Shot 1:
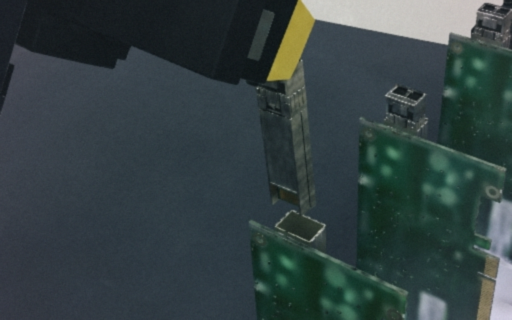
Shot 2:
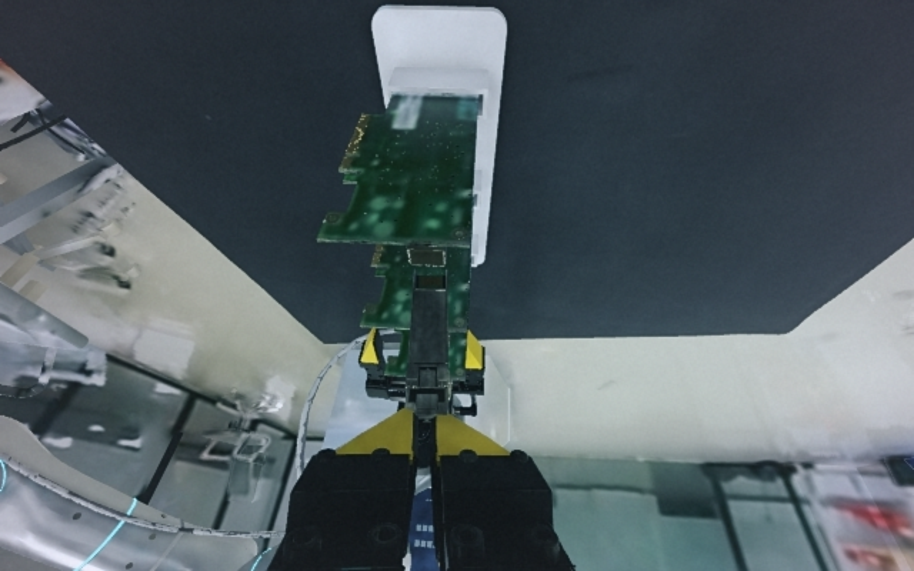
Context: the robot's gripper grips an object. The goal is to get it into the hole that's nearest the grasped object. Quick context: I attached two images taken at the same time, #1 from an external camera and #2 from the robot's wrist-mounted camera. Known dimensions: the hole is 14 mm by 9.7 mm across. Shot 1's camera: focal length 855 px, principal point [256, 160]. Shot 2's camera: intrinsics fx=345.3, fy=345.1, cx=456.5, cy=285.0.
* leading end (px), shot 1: [293, 205]
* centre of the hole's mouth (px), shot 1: [300, 226]
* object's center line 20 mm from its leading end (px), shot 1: [288, 158]
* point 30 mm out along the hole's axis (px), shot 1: [297, 158]
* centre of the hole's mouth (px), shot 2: [426, 257]
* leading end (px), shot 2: [431, 273]
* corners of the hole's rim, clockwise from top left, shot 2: [408, 249], [442, 250], [443, 265], [411, 264]
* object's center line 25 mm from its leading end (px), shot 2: [429, 329]
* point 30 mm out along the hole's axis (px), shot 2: [417, 320]
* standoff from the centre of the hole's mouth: 0.79 cm
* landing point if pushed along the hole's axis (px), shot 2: [433, 258]
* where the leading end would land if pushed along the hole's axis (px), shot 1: [294, 222]
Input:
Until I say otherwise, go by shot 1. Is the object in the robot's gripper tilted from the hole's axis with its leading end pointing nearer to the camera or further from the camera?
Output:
nearer
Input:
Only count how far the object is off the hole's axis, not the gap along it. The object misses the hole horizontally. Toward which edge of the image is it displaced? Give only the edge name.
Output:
left
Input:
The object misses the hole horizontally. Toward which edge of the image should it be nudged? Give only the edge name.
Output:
right
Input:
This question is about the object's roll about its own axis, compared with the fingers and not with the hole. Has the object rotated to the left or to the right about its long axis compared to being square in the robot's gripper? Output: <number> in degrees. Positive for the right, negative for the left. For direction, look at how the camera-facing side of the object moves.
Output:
4
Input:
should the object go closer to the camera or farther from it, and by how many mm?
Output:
closer to the camera, 1.8 mm
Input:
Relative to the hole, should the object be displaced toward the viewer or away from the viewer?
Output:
Toward the viewer
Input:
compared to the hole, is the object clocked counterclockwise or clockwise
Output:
clockwise
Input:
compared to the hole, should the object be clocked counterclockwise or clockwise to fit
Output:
counterclockwise
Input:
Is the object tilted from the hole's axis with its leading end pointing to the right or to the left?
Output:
right
